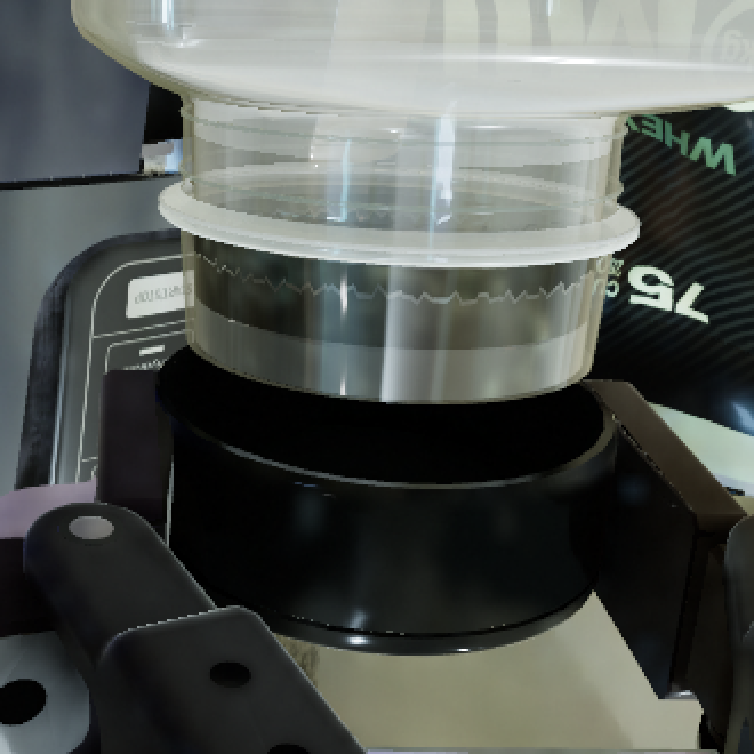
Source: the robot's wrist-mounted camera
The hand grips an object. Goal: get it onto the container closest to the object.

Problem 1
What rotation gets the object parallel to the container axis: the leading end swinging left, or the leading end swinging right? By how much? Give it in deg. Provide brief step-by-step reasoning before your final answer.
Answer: Leading end at (380, 390)
10 mm back along its center line: (373, 467)
If it were straight, that would be at (375, 469)
The difference has a component of 1.9 px left
At about 8.35 px/mm, that's 1.9 / 8.35 = 0.2 mm
Its rear end leans asin(0.2 / 10) = 1° that way, so its leading end points right
Answer: Left, 1 degree
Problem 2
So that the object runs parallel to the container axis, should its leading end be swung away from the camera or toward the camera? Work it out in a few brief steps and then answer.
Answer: Leading end at (380, 390)
10 mm back along its center line: (373, 467)
If it were straight, that would be at (375, 469)
The difference has a component of 1.7 px away from the camera
At about 2.94 px/mm, that's 1.7 / 2.94 = 0.6 mm
Its rear end leans asin(0.6 / 10) = 3° that way, so its leading end points toward the camera
Answer: Away
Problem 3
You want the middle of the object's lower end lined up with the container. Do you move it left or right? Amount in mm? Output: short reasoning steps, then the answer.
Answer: Leading end at (380, 390), container at (385, 341)
Gap along the axis ≈ 5.1 mm
Pushed straight on, it lands at (382, 349)
Its miss has a component of 2.1 px left
Scale that way ≈ 8.42 px/mm
Offset = 2.1 / 8.42 = 0.2 mm
Answer: Right, 0.2 mm
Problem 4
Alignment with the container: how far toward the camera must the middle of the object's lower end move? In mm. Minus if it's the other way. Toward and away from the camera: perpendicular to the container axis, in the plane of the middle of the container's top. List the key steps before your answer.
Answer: Leading end at (380, 390), container at (385, 341)
Gap along the axis ≈ 5.1 mm
Pushed straight on, it lands at (382, 349)
Its miss has a component of 8.7 px toward the camera
Scale that way ≈ 2.21 px/mm
Offset = 8.7 / 2.21 = 3.9 mm
Answer: -3.9
